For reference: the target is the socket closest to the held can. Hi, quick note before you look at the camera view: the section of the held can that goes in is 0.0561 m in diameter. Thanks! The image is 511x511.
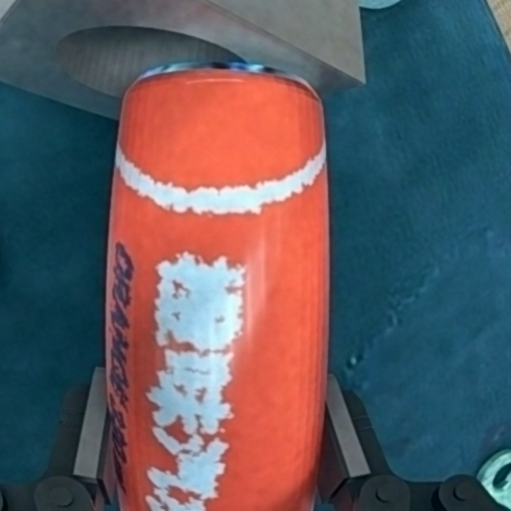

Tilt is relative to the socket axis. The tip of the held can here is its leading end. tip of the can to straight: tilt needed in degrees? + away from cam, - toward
+4°
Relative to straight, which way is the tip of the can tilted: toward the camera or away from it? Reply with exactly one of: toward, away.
toward
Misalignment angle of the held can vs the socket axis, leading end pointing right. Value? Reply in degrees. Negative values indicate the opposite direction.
-2
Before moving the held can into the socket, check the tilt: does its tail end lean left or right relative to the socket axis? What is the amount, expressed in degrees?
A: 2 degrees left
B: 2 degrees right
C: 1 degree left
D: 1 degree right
B
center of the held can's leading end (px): (223, 90)
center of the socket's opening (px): (153, 74)
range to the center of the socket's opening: 12.1 cm
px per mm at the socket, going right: 3.6
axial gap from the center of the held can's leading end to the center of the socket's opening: 0.0024 m
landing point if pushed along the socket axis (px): (223, 82)
